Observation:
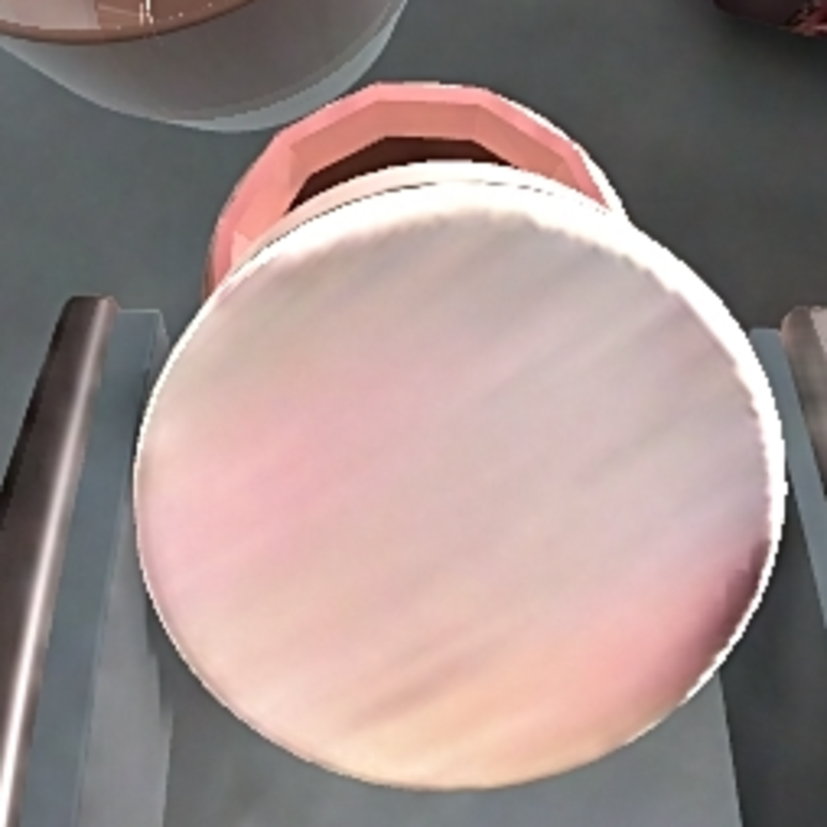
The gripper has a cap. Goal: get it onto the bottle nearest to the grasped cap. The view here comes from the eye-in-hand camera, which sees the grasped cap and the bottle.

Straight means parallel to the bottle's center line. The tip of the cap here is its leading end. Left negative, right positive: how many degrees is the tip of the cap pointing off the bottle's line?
-3°
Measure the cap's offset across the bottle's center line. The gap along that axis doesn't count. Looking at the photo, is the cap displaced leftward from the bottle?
No
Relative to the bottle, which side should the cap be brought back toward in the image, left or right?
Left
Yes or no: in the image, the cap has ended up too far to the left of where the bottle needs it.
No
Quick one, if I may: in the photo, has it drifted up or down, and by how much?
Down, 11 mm
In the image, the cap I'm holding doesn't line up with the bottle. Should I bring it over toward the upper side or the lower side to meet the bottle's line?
upper
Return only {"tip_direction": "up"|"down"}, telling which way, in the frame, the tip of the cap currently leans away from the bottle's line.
{"tip_direction": "up"}
